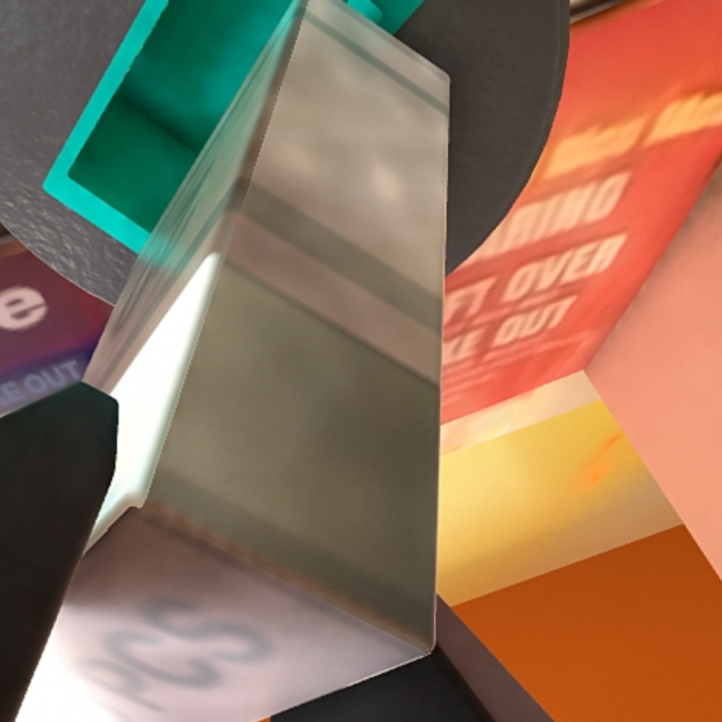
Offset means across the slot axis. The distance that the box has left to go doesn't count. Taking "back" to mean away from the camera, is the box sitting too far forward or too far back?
too far back
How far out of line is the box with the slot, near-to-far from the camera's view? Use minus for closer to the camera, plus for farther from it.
+1 mm
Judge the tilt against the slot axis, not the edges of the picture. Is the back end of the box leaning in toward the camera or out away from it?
toward
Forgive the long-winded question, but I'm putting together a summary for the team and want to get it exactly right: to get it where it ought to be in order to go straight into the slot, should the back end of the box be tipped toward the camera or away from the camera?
Away
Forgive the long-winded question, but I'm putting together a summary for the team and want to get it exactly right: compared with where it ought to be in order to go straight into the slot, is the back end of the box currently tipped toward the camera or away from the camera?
Toward
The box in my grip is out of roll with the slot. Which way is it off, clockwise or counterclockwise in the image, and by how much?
Counterclockwise, by 5°.
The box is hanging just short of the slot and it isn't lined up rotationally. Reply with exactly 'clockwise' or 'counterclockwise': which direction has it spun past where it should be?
counterclockwise
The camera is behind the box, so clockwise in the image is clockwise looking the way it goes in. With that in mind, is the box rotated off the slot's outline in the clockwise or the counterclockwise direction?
It's rotated off in the counterclockwise direction.
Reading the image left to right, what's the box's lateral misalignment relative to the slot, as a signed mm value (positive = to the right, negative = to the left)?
+15 mm
